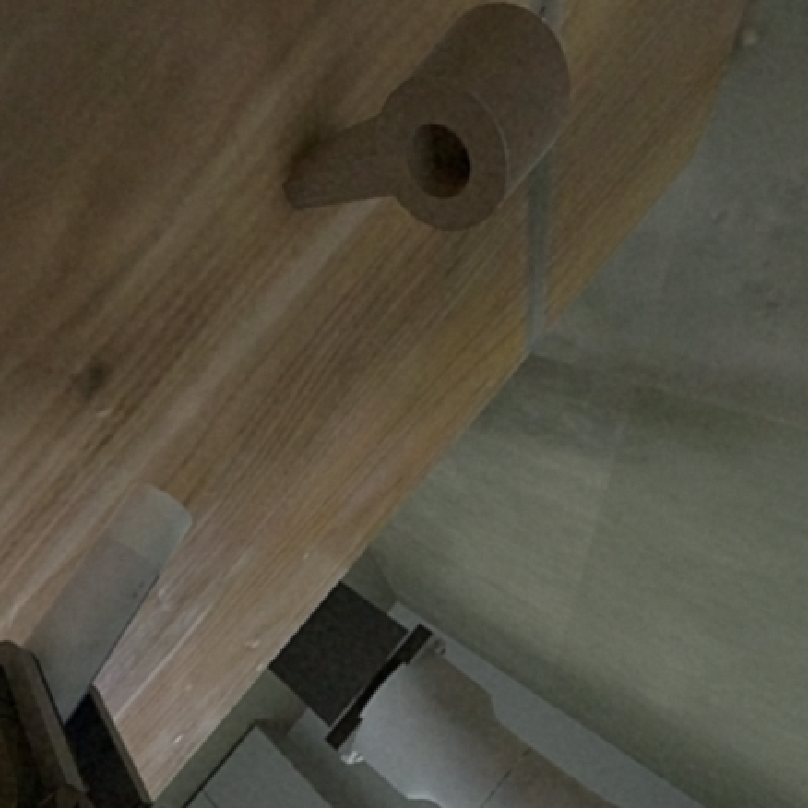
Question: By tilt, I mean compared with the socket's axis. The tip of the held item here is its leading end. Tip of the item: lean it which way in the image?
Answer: Right

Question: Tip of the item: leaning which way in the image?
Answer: Left

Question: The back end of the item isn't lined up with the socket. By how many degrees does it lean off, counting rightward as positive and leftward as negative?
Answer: +6°

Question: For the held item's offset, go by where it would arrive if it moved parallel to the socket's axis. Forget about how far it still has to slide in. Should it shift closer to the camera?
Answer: No

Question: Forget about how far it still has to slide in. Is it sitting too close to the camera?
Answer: Yes

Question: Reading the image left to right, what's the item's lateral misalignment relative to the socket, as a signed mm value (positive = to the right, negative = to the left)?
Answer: +3.9 mm

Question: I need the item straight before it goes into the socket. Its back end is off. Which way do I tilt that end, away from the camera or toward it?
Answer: Away from the camera.

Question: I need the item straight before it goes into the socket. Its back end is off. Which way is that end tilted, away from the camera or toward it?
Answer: Toward the camera.
